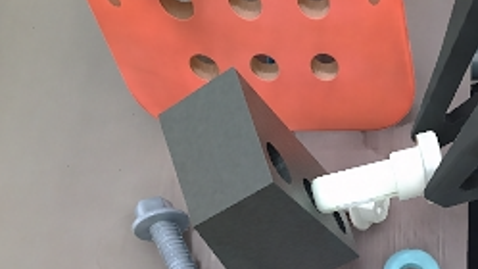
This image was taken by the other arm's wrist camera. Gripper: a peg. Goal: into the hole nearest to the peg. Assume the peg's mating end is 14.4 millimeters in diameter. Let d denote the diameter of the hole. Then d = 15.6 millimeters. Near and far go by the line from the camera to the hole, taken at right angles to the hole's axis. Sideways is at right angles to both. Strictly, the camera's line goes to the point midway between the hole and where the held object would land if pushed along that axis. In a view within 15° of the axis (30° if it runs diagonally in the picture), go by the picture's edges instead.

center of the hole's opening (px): (313, 195)
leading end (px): (315, 197)
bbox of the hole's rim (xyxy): [303, 177, 322, 213]
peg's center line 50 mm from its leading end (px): (426, 169)
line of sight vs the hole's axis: 75°
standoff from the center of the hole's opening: 1.8 mm
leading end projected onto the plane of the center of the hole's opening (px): (312, 199)
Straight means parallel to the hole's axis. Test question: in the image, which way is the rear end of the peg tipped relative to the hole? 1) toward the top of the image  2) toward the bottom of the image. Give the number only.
2
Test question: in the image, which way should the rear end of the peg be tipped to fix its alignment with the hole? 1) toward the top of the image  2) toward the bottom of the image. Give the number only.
1
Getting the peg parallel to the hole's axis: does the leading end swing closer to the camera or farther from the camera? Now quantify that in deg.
farther, 5°
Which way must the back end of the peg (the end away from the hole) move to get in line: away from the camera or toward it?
Toward it
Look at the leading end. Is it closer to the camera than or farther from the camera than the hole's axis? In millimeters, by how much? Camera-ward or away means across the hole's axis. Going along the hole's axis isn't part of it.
Can't tell exactly from this view: somewhere between 14.0 mm closer and 1.0 mm farther. A closer look or another angle would help.
